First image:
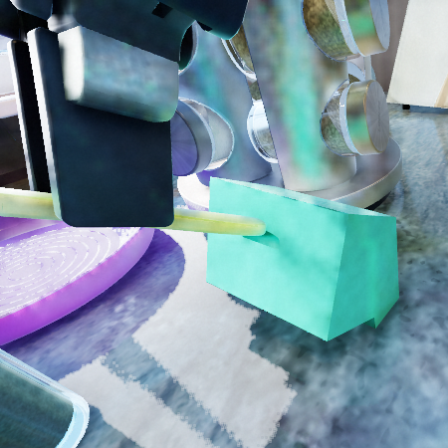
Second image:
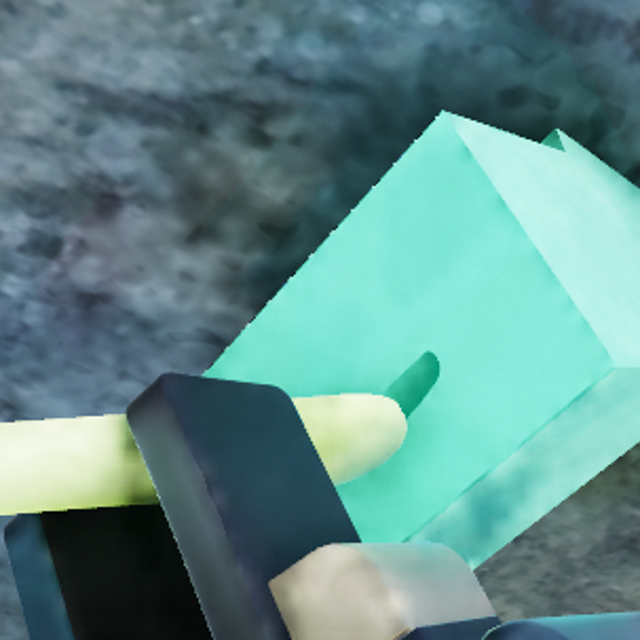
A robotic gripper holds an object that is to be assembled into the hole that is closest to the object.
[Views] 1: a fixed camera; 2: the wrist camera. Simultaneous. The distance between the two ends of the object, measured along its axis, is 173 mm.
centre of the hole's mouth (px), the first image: (259, 235)
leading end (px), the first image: (260, 225)
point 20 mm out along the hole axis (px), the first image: (215, 237)
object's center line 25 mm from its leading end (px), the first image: (197, 219)
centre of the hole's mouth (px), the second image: (393, 406)
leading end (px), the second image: (385, 444)
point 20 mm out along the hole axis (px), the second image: (305, 407)
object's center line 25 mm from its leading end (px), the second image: (278, 454)
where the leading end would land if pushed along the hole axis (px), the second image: (397, 443)
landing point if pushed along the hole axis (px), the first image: (265, 225)
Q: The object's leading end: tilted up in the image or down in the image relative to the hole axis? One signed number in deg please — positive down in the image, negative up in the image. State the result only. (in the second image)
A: -1
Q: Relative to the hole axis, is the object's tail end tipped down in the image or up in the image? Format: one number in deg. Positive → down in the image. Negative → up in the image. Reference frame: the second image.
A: 1
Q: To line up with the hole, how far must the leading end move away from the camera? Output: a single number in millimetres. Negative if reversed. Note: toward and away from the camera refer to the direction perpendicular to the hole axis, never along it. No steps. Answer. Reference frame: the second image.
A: 0
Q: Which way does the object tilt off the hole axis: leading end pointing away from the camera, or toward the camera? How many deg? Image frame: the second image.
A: away, 4 degrees
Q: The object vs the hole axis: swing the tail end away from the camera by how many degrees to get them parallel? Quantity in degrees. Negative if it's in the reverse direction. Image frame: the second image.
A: 4
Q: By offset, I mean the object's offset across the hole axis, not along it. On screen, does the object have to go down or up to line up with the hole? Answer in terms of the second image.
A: Up
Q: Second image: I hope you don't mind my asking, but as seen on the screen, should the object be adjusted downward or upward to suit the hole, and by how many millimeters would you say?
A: Upward, 6 mm
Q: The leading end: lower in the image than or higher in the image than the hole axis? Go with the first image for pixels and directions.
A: higher
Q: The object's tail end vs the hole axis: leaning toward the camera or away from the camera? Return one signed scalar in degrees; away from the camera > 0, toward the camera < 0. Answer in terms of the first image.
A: 2
